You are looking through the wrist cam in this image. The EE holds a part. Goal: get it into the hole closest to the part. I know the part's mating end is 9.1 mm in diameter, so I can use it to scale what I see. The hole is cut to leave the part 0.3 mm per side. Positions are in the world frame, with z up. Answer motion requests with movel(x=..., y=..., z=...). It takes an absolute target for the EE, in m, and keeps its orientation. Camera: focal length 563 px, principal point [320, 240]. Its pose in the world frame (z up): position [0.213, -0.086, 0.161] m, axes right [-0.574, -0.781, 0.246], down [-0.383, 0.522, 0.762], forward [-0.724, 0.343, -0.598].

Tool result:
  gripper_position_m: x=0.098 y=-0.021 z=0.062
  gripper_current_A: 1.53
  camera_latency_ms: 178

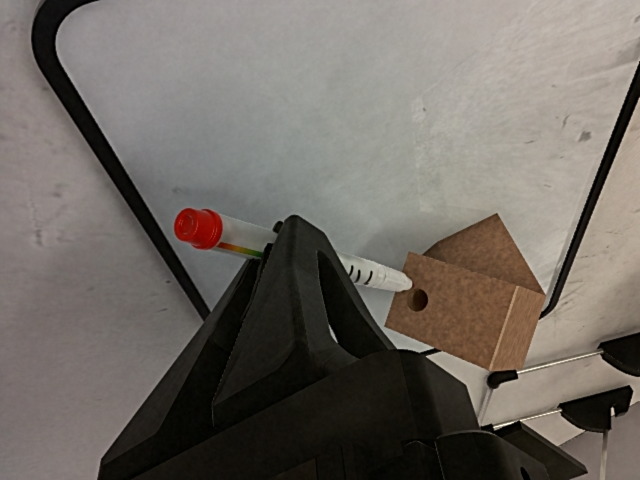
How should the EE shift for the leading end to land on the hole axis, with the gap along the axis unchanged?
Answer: movel(x=0.097, y=-0.019, z=0.068)
